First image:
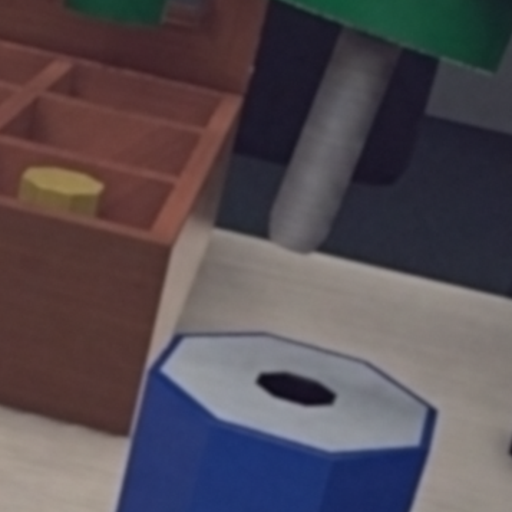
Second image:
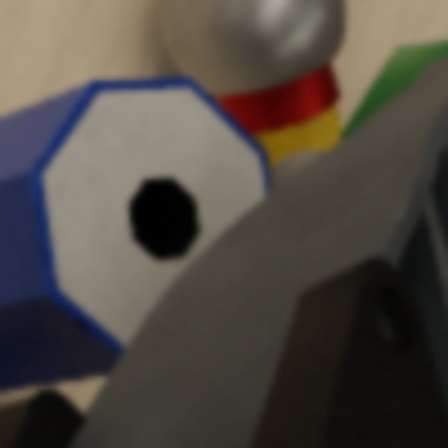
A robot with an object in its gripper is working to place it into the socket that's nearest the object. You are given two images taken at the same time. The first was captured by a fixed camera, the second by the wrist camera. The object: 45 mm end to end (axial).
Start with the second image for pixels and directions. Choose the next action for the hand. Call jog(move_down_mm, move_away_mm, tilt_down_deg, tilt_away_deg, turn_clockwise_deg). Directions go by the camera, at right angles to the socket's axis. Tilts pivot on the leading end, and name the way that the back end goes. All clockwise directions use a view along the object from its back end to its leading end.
jog(0.5, -6.8, -9, 1, 0)
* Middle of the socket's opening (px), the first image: (296,388)
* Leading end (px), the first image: (289,247)
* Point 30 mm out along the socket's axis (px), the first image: (358,161)
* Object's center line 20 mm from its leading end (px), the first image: (350,94)
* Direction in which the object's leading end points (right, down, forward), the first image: [-0.32, 0.89, 0.32]
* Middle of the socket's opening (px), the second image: (164,218)
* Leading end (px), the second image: (285,182)
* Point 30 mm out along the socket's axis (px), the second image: (313,179)
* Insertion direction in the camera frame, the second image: [-0.65, 0.23, 0.73]
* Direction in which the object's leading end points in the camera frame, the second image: [-0.67, 0.07, 0.74]
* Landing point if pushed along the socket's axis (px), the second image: (205,203)
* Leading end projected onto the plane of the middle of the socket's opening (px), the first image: (258,367)
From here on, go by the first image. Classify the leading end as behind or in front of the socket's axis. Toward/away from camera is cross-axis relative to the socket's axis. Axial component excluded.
Behind
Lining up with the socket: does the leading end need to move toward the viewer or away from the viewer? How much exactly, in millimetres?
Toward, 4 mm
